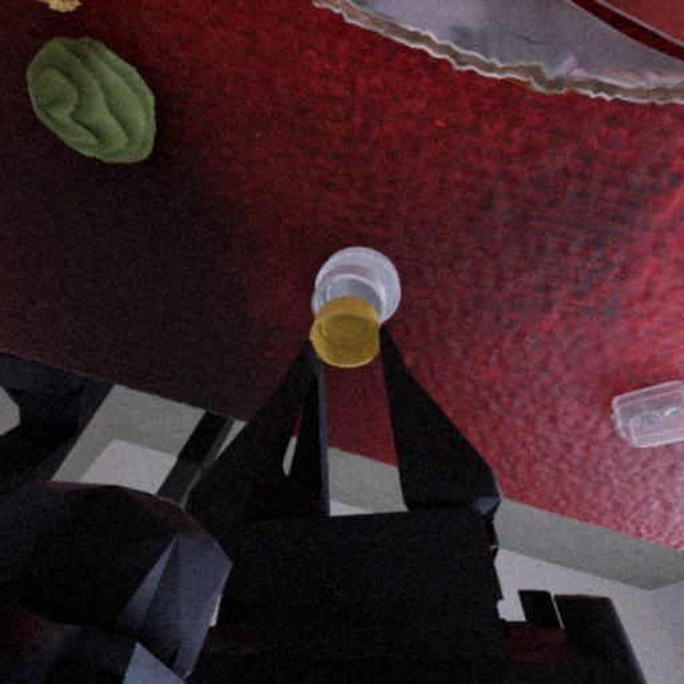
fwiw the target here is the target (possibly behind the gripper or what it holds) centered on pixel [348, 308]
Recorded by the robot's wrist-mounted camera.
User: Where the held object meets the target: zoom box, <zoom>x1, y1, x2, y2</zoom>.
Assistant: <zoom>260, 230, 400, 370</zoom>
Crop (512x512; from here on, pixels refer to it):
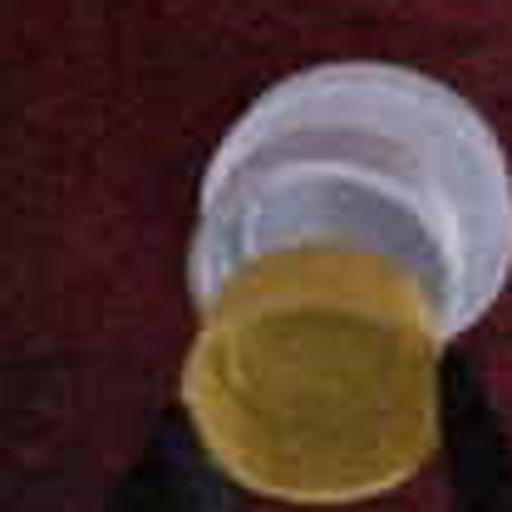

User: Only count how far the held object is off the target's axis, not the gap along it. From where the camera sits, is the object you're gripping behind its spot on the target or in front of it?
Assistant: Behind

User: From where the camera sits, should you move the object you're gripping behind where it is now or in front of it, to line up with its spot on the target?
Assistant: In front
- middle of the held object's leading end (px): [319, 340]
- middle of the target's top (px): [322, 287]
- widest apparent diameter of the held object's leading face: 237 px
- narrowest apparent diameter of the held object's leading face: 190 px
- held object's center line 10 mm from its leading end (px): [316, 389]
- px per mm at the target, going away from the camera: 6.6
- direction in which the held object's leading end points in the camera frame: [0.05, -0.64, 0.77]
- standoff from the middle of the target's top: 4.8 mm
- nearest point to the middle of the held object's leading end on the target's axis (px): [317, 307]
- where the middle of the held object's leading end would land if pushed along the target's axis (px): [324, 319]
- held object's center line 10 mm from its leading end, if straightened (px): [308, 387]
